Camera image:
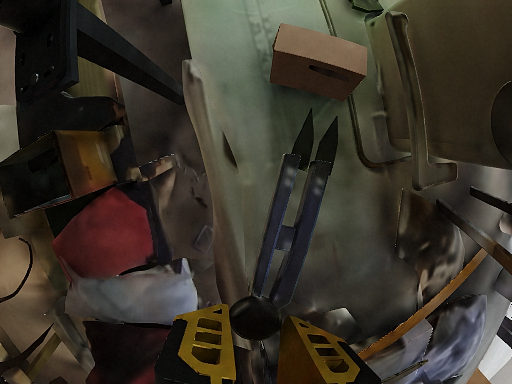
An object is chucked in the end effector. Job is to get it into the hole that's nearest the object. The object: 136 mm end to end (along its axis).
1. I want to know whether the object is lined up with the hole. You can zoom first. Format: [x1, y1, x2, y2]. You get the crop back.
[150, 0, 440, 290]
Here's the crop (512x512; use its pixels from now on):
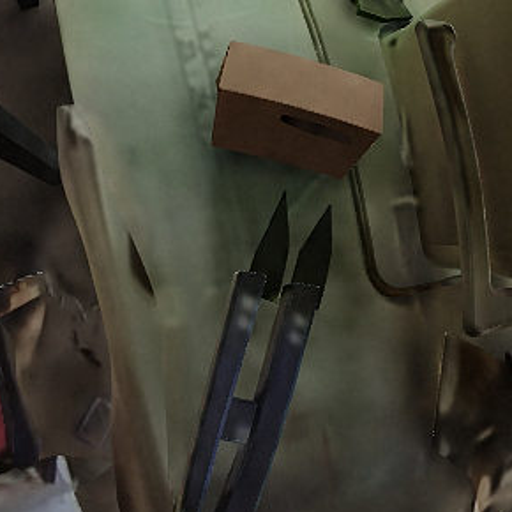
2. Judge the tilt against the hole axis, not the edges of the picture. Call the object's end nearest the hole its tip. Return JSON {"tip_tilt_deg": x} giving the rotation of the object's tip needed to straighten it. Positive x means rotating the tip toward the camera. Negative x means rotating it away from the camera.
{"tip_tilt_deg": -6}
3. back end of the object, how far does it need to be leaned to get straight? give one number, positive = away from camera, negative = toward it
-6°
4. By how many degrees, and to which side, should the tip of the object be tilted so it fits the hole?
4° to the left
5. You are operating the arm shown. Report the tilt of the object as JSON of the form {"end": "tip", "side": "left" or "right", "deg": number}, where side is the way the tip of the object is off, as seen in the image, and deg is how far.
{"end": "tip", "side": "right", "deg": 4}
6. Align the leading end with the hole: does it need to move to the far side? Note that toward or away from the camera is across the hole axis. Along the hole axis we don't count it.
yes
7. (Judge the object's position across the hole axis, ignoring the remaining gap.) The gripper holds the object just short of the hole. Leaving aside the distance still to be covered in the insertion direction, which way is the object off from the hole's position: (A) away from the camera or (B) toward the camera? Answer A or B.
B
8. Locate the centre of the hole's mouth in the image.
(318, 129)
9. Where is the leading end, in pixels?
(308, 197)
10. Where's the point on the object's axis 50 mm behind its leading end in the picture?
(268, 358)
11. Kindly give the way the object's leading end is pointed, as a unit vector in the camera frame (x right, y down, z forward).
[0.26, -0.97, -0.05]
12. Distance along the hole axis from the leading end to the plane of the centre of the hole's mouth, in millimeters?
30 mm
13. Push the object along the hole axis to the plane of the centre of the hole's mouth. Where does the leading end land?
(318, 117)
